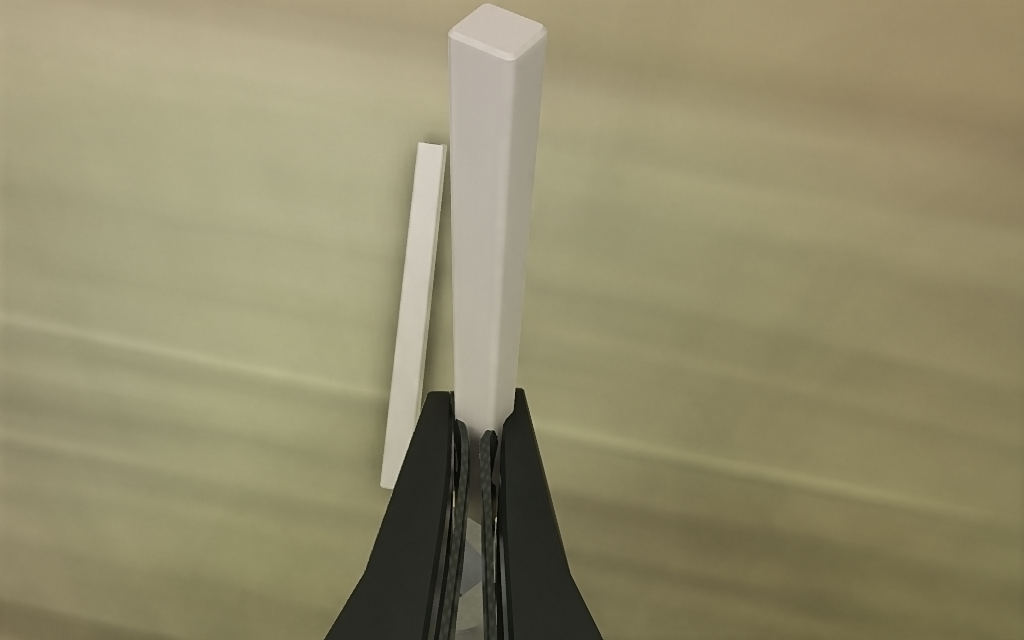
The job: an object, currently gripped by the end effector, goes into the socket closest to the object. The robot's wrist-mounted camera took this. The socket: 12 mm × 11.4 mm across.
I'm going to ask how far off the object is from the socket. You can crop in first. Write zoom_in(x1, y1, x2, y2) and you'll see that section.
zoom_in(280, 260, 660, 640)
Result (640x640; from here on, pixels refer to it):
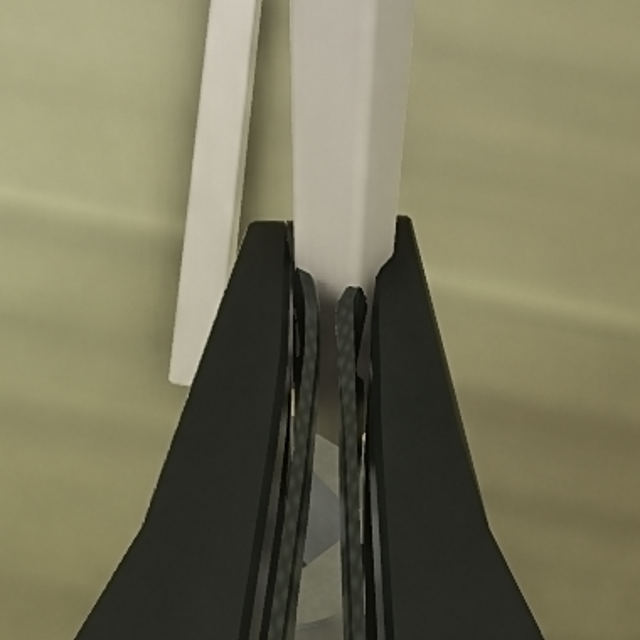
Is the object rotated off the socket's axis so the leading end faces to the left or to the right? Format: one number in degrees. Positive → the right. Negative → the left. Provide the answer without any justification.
0
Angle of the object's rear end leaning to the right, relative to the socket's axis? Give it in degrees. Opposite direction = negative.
0
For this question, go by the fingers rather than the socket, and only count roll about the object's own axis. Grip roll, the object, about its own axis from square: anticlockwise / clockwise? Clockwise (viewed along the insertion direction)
clockwise
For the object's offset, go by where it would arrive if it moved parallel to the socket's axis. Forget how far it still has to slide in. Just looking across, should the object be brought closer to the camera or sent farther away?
farther away
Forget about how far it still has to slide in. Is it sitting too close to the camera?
Yes
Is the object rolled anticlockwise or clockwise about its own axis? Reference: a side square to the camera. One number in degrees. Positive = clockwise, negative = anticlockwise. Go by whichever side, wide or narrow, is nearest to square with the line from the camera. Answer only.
32
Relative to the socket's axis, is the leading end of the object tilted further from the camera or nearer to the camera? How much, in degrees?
further, 3 degrees
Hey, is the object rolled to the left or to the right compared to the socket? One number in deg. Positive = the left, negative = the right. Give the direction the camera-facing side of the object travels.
-16
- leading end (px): (338, 416)
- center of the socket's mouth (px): (287, 515)
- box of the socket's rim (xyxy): [211, 449, 362, 584]
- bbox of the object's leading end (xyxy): [293, 378, 382, 455]
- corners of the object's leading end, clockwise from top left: (327, 378), (382, 411), (348, 455), (293, 421)
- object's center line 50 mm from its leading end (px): (351, 55)
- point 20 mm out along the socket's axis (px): (288, 412)
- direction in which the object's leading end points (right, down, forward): [-0.04, 0.66, 0.75]
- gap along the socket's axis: 2.88 cm
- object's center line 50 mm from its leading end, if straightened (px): (356, 27)
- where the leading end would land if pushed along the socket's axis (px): (330, 567)
